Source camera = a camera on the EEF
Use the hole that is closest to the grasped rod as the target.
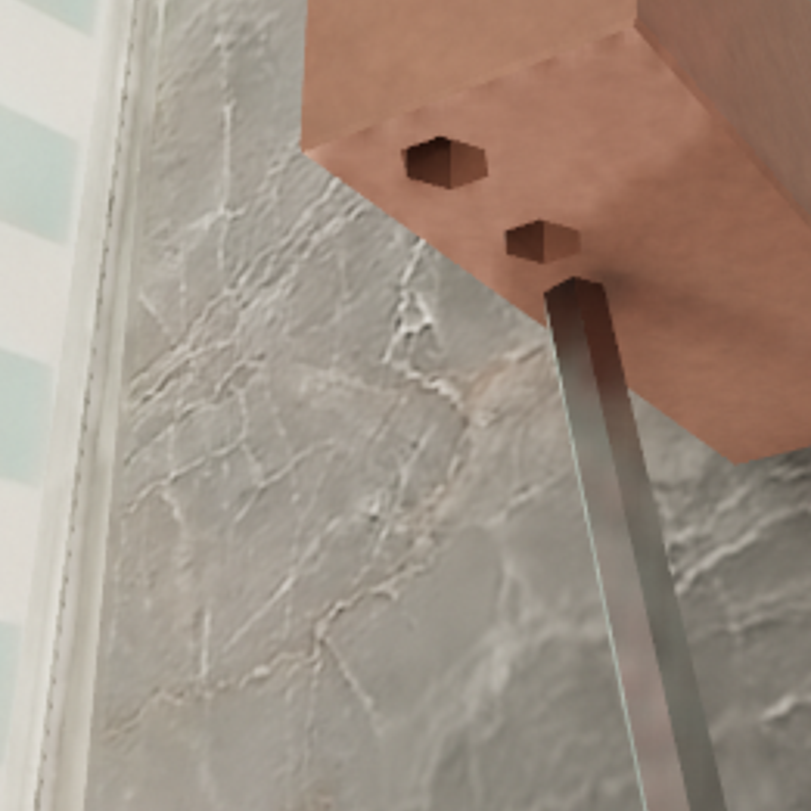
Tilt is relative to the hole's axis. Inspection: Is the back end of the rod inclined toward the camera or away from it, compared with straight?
The back end is inclined 15° toward the camera.
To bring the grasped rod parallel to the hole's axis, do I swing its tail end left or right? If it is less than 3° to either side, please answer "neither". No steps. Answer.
left
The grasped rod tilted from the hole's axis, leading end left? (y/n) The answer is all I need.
yes
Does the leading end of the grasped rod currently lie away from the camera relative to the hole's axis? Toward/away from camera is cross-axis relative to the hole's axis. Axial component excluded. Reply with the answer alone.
yes
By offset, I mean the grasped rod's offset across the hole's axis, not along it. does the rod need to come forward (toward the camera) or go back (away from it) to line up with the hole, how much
forward, 3.5 mm
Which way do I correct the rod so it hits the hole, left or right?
left
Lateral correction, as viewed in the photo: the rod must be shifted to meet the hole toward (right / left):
Left
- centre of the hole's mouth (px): (542, 242)
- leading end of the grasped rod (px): (574, 300)
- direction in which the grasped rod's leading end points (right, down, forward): [-0.21, -0.76, 0.61]
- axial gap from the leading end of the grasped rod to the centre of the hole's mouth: 3.0 mm
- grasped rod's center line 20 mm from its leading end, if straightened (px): (582, 551)
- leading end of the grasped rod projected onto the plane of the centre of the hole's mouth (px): (573, 265)
